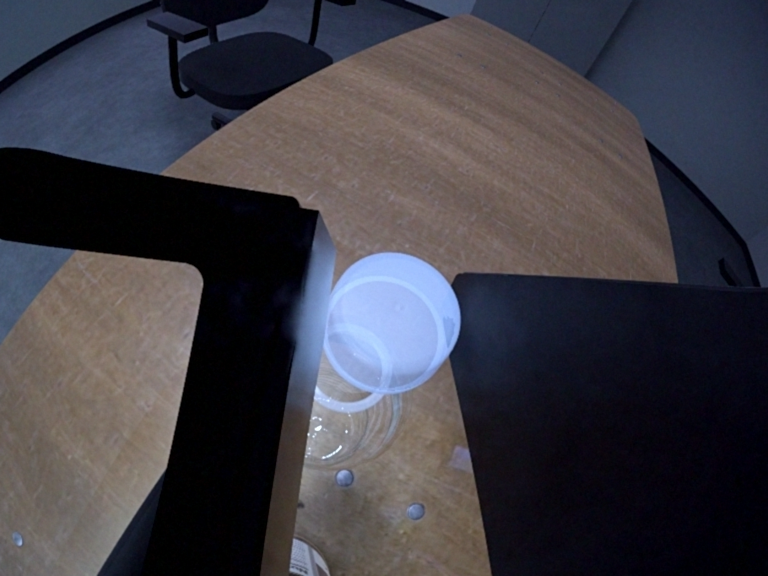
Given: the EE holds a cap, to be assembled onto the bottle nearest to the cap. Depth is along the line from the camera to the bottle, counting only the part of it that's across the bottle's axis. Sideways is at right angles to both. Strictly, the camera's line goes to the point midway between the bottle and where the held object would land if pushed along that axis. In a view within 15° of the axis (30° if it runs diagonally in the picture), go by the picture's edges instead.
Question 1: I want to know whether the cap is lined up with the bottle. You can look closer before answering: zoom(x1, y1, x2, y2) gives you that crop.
zoom(280, 270, 500, 490)
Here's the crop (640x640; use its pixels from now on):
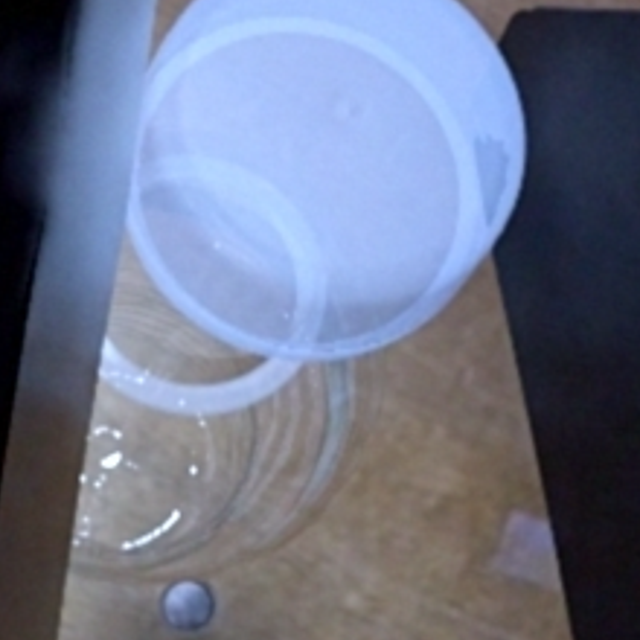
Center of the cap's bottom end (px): (304, 180)
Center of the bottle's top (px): (195, 278)
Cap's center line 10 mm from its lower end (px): (334, 132)
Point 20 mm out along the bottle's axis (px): (228, 215)
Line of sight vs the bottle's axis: 19°
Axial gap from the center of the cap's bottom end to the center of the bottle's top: 35.0 mm
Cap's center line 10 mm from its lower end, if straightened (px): (340, 124)
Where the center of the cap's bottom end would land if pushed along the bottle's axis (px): (224, 300)

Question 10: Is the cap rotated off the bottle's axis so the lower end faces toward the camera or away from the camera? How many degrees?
Away, 4°
